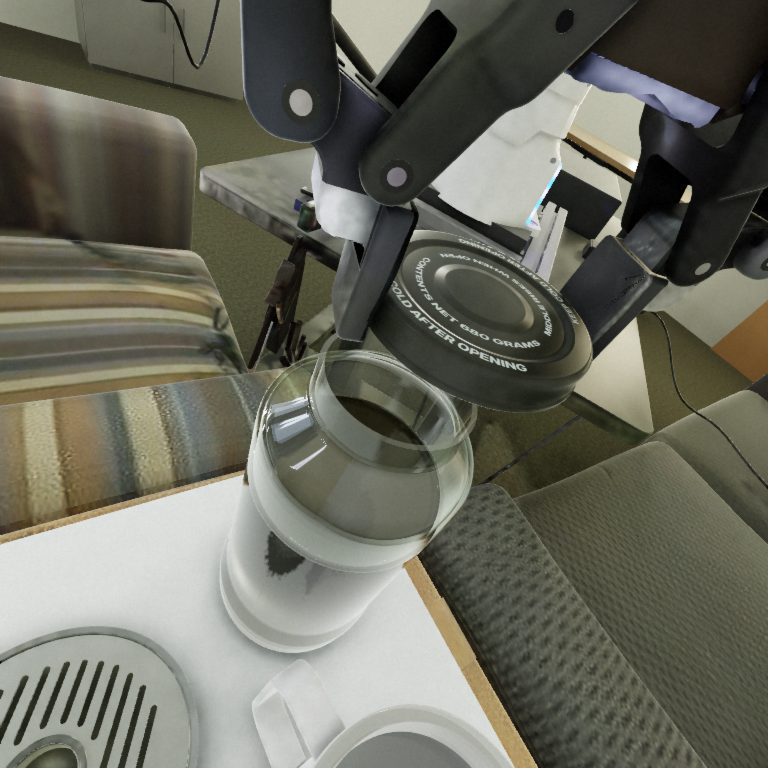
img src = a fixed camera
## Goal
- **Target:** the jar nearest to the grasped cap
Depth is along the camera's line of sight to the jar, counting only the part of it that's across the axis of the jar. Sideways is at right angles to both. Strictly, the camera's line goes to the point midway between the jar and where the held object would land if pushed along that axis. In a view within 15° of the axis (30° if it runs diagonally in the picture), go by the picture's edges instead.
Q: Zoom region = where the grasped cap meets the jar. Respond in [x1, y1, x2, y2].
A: [210, 180, 660, 630]
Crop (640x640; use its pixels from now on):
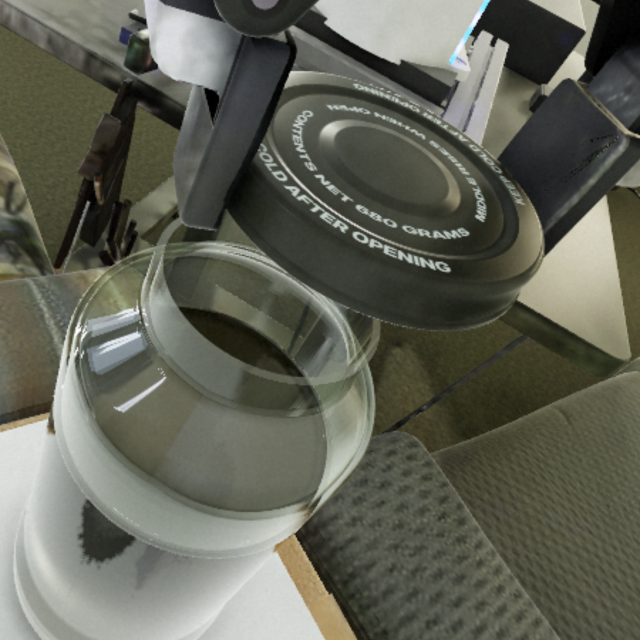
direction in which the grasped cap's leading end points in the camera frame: [-0.32, 0.66, 0.68]
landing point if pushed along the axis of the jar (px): [299, 314]
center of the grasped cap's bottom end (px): [369, 201]
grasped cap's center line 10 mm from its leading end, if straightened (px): [394, 161]
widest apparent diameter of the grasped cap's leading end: 340 px
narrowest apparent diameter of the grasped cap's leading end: 175 px
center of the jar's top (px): [272, 284]
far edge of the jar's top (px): [308, 228]

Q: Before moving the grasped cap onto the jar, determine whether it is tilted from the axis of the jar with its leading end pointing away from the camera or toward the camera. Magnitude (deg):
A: away, 2.0°

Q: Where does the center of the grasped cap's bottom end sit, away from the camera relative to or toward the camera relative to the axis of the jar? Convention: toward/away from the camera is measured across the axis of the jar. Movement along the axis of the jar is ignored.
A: toward

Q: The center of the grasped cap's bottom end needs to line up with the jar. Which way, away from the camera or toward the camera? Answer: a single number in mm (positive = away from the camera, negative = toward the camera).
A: 4.7

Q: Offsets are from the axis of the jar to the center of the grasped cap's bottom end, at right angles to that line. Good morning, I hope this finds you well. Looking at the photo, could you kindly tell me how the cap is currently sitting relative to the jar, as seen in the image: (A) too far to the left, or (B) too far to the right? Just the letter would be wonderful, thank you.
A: B

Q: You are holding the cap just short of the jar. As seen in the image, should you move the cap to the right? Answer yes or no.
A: No

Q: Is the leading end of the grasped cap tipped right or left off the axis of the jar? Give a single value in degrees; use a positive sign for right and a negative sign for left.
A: 1.1
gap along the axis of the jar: 35.3 mm
